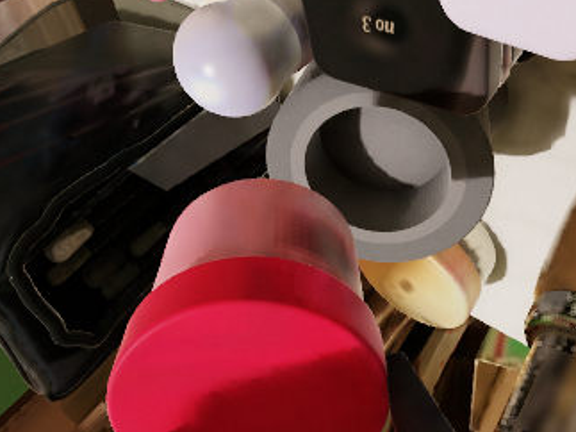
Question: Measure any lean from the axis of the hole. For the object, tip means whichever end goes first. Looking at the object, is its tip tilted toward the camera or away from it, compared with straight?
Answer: away
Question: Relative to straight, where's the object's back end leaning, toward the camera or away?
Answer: It's leaning toward the camera.
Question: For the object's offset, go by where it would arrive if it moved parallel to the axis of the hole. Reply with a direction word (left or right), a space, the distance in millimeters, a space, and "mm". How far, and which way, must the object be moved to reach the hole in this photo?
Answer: right 25 mm
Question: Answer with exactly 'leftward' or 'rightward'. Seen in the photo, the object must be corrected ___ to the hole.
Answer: rightward
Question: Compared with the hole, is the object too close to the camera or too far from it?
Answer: Too close
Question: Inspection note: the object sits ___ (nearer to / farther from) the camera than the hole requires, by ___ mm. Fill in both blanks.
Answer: Nearer to, 5 mm
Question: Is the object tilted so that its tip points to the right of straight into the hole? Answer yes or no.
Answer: no
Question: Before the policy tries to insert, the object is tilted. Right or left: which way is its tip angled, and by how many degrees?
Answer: Left, 14.0 degrees
